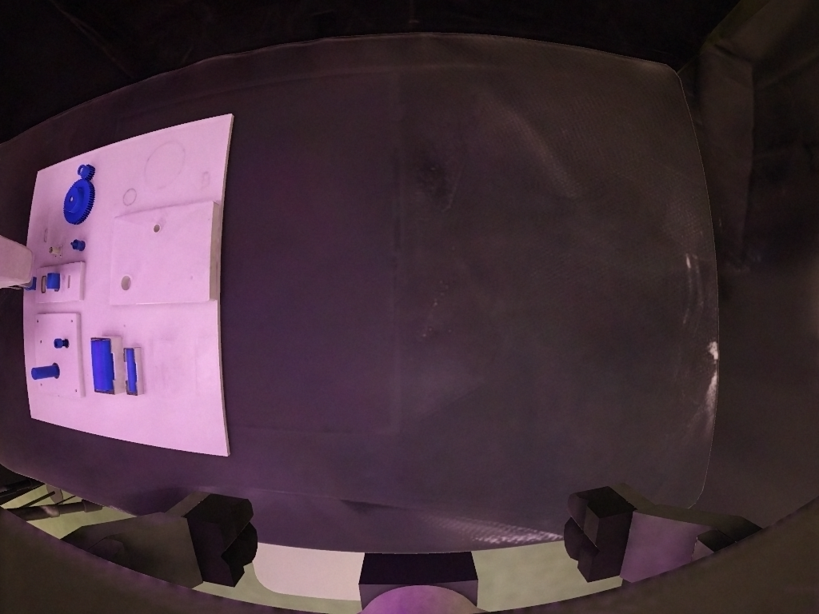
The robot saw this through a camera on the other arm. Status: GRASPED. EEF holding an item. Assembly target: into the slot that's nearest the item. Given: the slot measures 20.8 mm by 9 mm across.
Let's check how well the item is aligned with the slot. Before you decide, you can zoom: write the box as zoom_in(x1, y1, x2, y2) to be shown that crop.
zoom_in(0, 230, 100, 330)
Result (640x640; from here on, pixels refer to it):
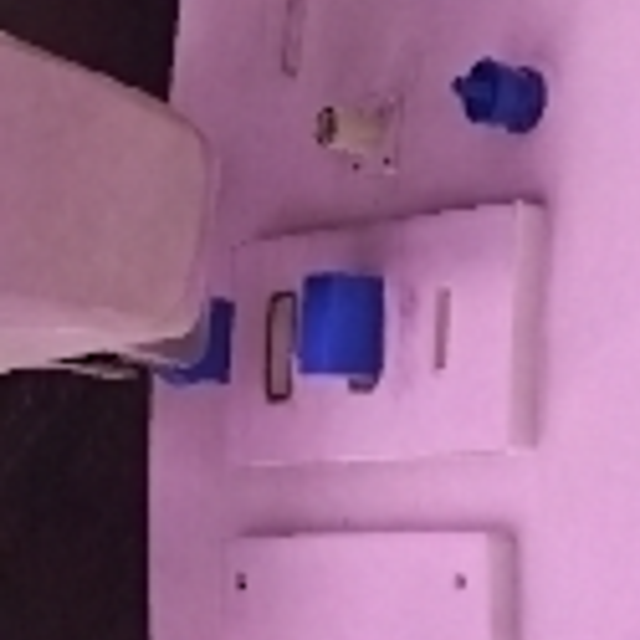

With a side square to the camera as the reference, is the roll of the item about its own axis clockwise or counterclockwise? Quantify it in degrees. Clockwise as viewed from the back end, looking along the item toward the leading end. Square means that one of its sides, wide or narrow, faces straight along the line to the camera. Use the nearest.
Can't tell exactly from this view: somewhere between 10° clockwise and 19° counterclockwise. I'd look again from closer, or from another side.

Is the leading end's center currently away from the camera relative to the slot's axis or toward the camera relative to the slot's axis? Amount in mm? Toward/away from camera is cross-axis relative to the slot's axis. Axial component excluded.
Unclear from this view: somewhere between 8 mm toward and 3 mm away. I'd look again from closer, or from another side.

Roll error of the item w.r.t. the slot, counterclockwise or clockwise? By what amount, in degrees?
Hard to tell from this view: probably between 2° clockwise and 27° counterclockwise. I'd look again from closer, or from another side.
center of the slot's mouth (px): x=279, y=346
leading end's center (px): x=225, y=343
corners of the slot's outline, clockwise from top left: x=271, y=300, x=292, y=297, x=288, y=393, x=268, y=395
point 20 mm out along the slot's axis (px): x=214, y=340
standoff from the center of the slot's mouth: 16 mm
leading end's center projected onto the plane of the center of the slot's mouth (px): x=279, y=348
